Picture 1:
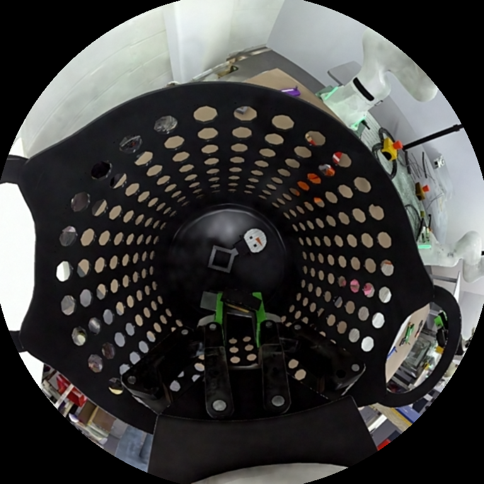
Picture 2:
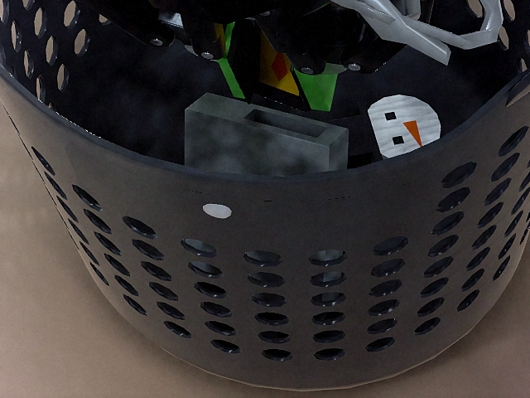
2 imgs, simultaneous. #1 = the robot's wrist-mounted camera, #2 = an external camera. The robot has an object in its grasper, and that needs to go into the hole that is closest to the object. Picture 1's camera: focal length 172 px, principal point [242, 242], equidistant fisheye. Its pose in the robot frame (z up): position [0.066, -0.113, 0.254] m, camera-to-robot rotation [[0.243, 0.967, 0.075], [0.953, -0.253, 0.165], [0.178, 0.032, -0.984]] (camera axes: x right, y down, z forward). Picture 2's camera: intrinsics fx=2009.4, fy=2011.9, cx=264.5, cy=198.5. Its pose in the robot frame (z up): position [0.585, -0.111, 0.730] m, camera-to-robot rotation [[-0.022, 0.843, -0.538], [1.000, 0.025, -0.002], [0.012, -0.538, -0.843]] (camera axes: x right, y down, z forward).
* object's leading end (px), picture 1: [239, 305]
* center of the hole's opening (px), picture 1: [239, 306]
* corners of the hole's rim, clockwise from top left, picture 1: [224, 298], [255, 304], [254, 313], [222, 307]
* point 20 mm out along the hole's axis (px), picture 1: [239, 304]
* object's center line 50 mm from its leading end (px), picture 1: [241, 299]
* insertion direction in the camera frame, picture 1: [-0.04, 0.43, 0.90]
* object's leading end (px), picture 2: [284, 99]
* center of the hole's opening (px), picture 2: [285, 123]
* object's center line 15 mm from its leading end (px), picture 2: [286, 63]
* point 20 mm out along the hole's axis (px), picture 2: [286, 76]
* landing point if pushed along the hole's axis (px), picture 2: [283, 123]
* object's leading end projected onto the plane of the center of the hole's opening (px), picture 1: [238, 306]
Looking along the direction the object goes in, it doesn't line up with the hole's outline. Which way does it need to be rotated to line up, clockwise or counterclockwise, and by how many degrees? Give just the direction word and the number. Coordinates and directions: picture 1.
counterclockwise 9.7
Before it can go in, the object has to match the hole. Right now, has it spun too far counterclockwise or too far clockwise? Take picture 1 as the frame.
clockwise
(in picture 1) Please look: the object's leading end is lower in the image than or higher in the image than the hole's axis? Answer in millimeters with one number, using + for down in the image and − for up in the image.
0.2
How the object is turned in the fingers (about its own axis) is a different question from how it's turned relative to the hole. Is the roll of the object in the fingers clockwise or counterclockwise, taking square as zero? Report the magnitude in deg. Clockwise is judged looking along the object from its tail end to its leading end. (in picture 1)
clockwise, 21.9 degrees
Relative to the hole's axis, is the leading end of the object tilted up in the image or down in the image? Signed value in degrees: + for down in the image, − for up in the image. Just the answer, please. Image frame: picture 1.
0.6
